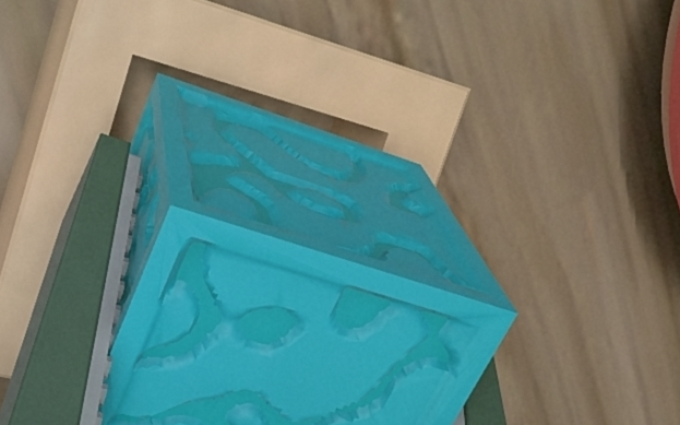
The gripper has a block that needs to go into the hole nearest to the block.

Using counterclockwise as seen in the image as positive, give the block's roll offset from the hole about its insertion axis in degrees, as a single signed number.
-2

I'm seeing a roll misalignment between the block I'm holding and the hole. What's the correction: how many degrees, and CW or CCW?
2° CCW

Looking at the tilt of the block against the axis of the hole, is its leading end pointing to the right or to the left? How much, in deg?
Right, 8 degrees

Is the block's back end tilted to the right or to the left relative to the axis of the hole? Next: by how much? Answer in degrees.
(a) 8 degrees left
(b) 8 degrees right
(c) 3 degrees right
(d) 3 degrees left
a

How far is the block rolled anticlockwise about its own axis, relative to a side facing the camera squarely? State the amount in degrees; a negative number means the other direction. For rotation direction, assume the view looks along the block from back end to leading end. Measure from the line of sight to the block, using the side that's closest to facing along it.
-33

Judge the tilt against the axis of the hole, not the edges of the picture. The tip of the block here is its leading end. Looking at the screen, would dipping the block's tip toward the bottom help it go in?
Yes

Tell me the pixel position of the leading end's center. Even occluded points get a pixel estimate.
(240, 241)

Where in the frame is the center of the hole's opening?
(224, 226)

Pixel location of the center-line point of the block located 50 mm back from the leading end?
(278, 412)

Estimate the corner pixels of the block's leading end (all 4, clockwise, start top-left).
(157, 72), (420, 164), (309, 382), (65, 316)

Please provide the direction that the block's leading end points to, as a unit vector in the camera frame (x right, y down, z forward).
[-0.12, -0.45, 0.88]

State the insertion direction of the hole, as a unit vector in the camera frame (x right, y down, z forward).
[-0.26, -0.26, 0.93]

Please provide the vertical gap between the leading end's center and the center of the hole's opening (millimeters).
11.3 mm

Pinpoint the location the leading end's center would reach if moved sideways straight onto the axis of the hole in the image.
(238, 242)

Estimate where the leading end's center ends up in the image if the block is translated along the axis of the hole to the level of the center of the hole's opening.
(226, 225)

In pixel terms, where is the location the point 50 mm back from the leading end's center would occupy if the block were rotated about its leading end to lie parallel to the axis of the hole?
(330, 343)
